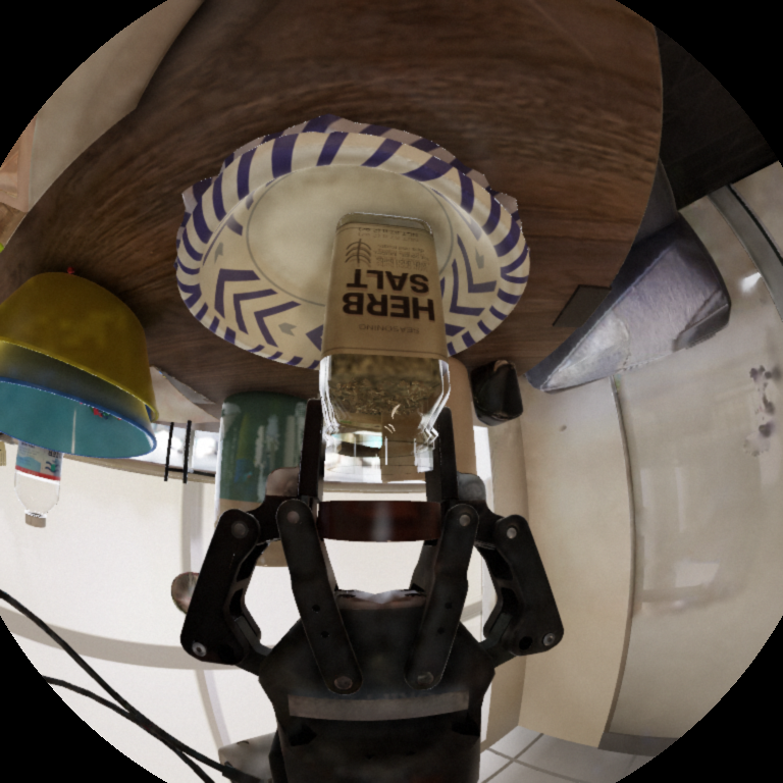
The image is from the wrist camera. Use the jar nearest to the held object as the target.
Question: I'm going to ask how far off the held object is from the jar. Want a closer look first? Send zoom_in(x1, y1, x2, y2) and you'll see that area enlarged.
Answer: zoom_in(270, 390, 480, 600)
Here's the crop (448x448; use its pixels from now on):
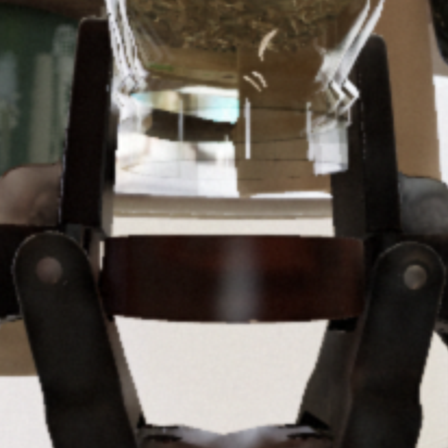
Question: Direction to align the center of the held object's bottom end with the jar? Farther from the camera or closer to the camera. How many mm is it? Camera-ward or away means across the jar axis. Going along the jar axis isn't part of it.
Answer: Can't tell exactly from this view: probably between 14.0 mm closer and 2.0 mm farther. I'd look again from closer, or from another side.
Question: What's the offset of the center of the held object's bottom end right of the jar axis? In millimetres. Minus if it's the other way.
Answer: -0.6
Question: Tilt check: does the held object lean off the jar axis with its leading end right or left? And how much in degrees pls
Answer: 1° right
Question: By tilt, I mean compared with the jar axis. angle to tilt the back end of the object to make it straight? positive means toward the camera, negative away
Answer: -4°
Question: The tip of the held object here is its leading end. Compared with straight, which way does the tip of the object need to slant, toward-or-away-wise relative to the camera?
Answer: Toward the camera
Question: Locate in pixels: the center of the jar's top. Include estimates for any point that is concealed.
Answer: [235, 171]
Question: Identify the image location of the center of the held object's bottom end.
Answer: [233, 243]
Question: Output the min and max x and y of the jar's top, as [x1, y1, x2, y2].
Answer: [121, 158, 349, 180]
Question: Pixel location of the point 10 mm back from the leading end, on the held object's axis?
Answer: [232, 302]
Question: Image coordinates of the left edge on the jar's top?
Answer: [121, 170]
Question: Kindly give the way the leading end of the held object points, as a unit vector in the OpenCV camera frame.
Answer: [0.00, -0.91, 0.41]
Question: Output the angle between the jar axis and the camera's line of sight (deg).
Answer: 85
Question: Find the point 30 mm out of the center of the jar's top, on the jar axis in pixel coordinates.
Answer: [238, 354]
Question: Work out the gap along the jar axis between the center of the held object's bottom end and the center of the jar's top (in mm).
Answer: 11.8
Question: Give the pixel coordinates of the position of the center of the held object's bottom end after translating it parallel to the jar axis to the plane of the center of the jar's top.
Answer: [232, 173]
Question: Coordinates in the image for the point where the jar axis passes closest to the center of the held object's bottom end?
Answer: [236, 243]
